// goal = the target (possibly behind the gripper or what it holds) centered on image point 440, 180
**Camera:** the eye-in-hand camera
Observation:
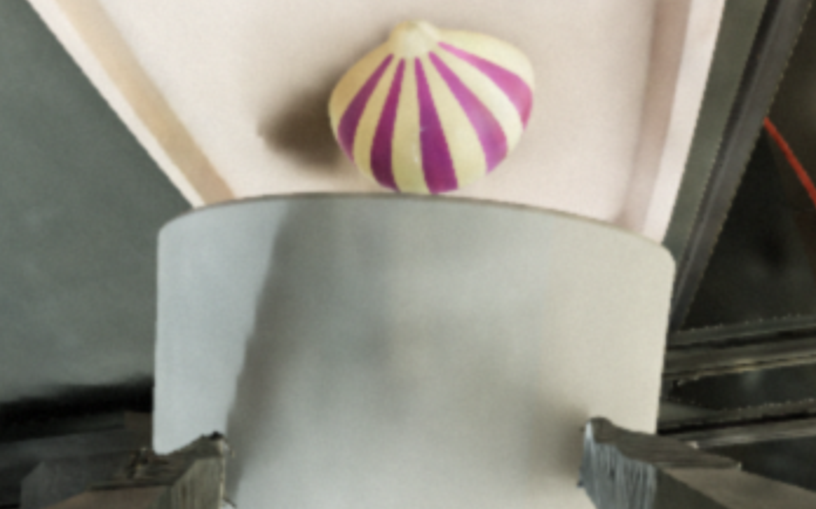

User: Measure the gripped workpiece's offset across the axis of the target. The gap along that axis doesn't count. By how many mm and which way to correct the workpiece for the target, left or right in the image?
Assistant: 10 mm right
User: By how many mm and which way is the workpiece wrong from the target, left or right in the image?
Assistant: 10 mm left
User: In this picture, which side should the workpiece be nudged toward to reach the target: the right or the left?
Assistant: It should be nudged toward the right.
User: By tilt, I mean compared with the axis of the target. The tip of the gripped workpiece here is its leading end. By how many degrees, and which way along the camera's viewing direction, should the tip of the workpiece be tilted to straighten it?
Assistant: 15° away from the camera
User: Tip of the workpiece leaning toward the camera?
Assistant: Yes
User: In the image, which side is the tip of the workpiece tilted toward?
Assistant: Right
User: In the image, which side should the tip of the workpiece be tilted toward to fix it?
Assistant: Left
